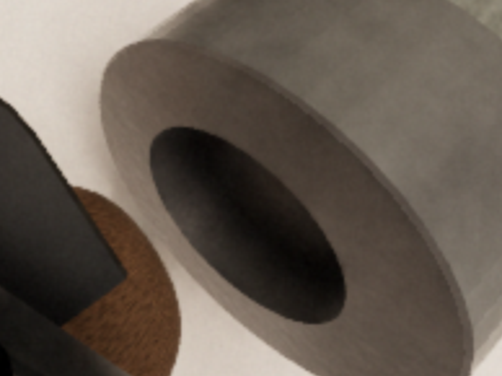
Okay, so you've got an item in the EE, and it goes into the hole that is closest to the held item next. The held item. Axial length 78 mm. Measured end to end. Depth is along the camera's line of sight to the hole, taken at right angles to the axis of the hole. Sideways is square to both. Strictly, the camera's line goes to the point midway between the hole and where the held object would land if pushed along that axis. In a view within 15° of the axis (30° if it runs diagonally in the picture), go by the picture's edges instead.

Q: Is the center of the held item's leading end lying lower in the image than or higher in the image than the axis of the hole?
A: higher
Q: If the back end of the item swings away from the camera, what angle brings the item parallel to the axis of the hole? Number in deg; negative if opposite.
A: -5.8
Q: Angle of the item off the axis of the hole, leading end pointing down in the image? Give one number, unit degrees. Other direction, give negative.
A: +6.8
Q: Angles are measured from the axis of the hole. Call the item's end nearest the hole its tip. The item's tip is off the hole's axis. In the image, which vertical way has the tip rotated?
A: Down
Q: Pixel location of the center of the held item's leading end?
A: x=148, y=248
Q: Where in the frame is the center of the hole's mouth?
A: x=231, y=226
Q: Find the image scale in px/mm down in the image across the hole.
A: 4.7
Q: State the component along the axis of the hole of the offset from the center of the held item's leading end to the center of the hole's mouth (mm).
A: 19 mm
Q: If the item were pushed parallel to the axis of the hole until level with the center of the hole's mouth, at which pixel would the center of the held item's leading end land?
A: x=211, y=195
